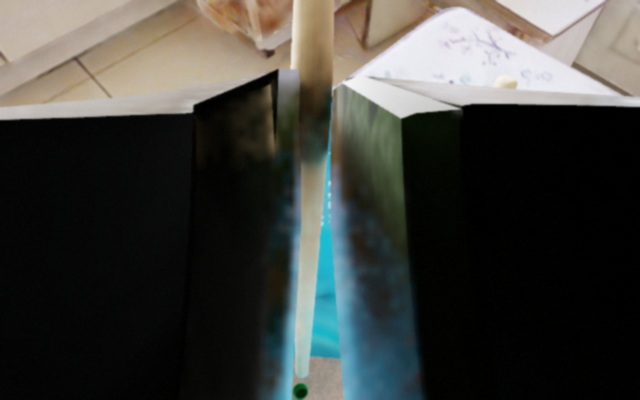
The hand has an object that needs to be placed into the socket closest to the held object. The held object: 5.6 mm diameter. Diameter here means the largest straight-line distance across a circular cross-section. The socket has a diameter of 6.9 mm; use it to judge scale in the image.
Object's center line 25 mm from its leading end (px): (302, 358)
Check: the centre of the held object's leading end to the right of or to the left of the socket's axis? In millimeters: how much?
3 mm right
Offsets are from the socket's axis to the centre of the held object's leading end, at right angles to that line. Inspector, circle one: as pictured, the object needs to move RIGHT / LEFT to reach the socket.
Left
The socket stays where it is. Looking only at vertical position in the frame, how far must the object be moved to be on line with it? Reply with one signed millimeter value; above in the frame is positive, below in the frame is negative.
-4 mm
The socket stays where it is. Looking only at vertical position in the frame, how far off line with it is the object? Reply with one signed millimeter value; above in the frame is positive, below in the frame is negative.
+4 mm
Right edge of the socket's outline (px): (307, 391)
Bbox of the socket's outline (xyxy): [293, 383, 307, 398]
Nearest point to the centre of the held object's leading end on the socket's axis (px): (295, 381)
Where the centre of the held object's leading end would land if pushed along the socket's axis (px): (305, 383)
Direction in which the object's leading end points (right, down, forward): [-0.04, 0.52, 0.85]
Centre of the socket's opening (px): (300, 391)
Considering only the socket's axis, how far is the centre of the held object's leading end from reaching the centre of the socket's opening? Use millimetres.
Can't tell exactly when looking along the axis: about 21 to 47 mm. A look from the side would help.
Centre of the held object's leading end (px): (302, 372)
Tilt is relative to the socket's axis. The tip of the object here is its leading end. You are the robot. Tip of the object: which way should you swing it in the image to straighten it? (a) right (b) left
a
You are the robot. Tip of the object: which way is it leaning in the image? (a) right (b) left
b
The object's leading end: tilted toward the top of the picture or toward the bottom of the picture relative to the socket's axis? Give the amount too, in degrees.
1 degree down
